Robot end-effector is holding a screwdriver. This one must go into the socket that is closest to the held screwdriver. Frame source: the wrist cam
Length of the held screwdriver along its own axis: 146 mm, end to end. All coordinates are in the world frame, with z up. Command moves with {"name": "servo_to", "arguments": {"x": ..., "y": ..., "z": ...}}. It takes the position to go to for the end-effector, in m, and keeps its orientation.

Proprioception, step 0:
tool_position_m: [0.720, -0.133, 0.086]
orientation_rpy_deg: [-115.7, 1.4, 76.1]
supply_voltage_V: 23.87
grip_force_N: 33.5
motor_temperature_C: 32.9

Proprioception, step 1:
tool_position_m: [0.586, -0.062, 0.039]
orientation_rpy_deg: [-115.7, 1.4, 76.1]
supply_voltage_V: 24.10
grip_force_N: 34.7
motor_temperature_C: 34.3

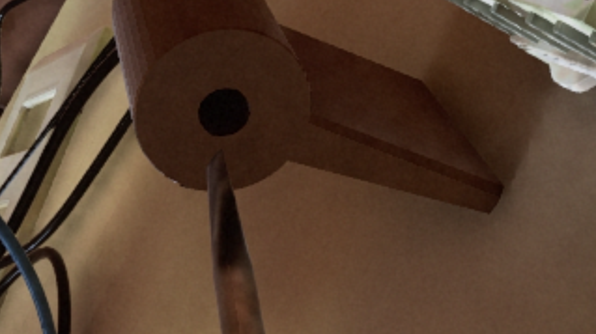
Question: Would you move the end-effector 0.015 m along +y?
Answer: {"name": "servo_to", "arguments": {"x": 0.586, "y": -0.047, "z": 0.039}}
